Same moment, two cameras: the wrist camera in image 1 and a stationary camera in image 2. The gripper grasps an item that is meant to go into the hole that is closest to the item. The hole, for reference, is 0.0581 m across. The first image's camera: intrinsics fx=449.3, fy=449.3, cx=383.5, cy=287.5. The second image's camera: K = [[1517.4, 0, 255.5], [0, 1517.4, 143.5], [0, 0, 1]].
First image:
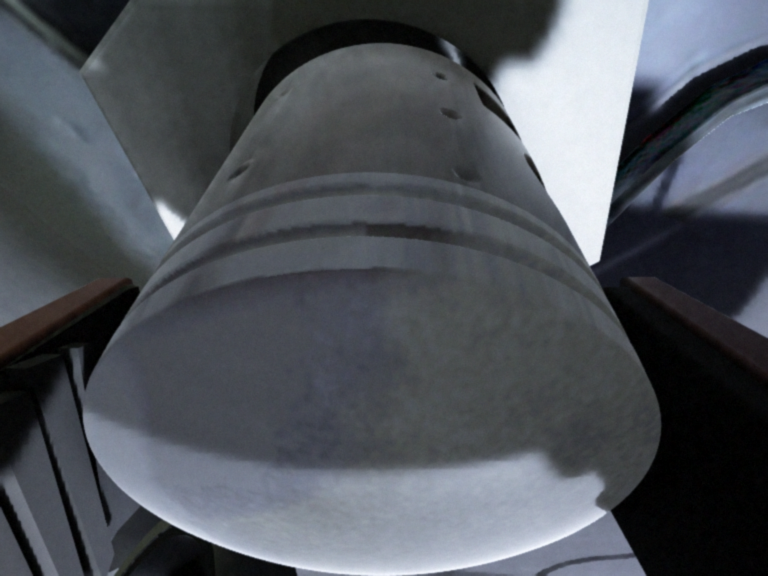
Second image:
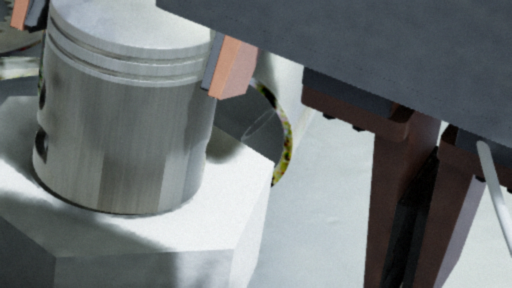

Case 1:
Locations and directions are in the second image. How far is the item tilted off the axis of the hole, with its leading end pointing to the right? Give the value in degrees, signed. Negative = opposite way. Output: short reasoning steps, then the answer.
Leading end at (118, 166)
50 mm back along its center line: (137, 33)
If it were straight, that would be at (133, 32)
The difference has a component of 3.7 px to the right
At about 3.17 px/mm, that's 3.7 / 3.17 = 1.2 mm
Its tail end leans asin(1.2 / 50) = 1° that way, so its leading end points to the left
So: -1
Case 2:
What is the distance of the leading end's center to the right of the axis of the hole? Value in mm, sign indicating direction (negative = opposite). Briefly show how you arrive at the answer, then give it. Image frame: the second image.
Leading end at (118, 166), hole at (114, 166)
Gap along the axis ≈ 2.3 mm
Pushed straight in, it lands at (117, 171)
Its miss has a component of 3.4 px to the right
Scale that way ≈ 2.99 px/mm
Offset = 3.4 / 2.99 = 1.1 mm
So: 1.1
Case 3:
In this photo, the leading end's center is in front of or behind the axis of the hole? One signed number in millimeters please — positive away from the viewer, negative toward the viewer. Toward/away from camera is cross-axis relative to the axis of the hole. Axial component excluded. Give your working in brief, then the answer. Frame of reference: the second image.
The second image: leading end at (118, 166), hole at (114, 166)
The first image: leading end at (382, 195), hole at (371, 179)
Let g be the gap along the axis, d the offset away from the second image's camera, and s the offset to the right in the second image
s ≈ 1.1 mm
In the second image it looks 0.3 mm out along the axis: 0.85 g + 0.53 d = 0.3
In the first image it looks 3.0 mm out along the axis: 0.47 g - 0.75 d - 0.46 s = 3.0
Solving: g = 2.3 mm, d = -3.2 mm
So: -3.2
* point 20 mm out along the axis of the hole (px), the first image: (364, 234)
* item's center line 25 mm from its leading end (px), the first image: (379, 271)
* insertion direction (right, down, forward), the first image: [0.04, -0.66, 0.75]
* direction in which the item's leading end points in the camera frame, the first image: [0.02, -0.65, 0.76]
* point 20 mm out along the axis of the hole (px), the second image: (120, 115)
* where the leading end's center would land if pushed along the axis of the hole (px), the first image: (382, 190)
